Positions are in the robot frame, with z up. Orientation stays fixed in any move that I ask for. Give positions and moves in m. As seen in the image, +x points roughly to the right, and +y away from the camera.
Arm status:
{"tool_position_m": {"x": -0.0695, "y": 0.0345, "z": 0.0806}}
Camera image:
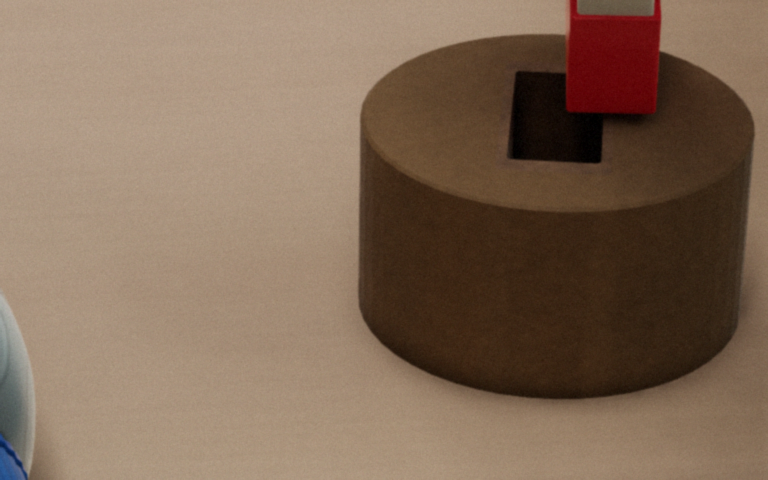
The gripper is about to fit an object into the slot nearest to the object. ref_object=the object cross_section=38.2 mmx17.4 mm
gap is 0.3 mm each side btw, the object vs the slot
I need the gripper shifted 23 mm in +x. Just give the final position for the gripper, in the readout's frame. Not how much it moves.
{"x": -0.0465, "y": 0.0345, "z": 0.0806}
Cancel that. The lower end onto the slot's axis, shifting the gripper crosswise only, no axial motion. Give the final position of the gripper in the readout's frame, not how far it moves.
{"x": -0.0791, "y": 0.0171, "z": 0.0806}
